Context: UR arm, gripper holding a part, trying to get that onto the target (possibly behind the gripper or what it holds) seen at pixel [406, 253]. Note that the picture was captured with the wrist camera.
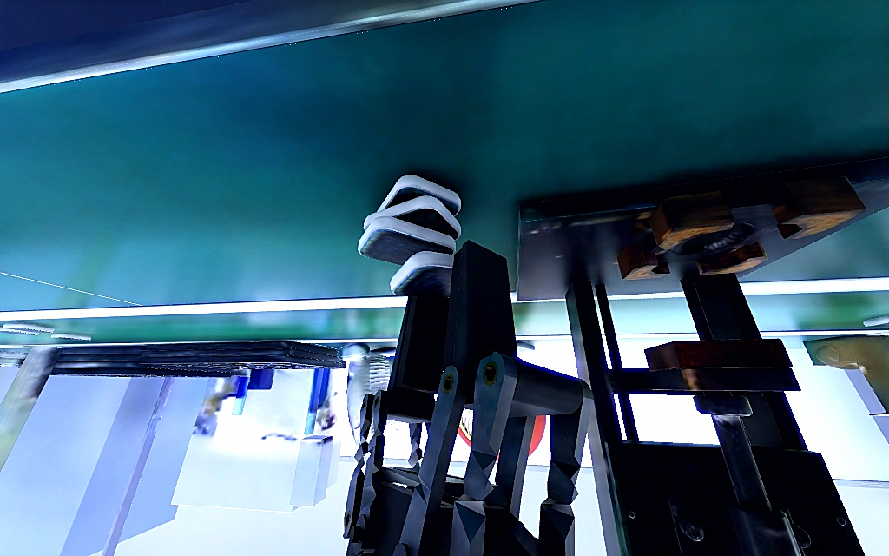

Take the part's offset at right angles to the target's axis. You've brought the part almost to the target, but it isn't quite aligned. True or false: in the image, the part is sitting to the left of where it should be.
False
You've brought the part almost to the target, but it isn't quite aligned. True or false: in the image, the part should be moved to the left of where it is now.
True
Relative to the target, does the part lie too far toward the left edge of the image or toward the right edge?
It lies too far toward the right edge.
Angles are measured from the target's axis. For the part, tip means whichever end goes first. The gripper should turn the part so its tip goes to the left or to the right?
So the tip goes to the right.
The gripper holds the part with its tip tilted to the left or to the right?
The tip is tilted to the left.
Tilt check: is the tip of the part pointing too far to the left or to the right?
left
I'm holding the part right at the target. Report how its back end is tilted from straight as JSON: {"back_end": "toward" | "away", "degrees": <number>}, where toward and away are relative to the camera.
{"back_end": "toward", "degrees": 3}
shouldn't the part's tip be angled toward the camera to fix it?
yes
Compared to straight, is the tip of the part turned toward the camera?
No
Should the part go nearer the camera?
No
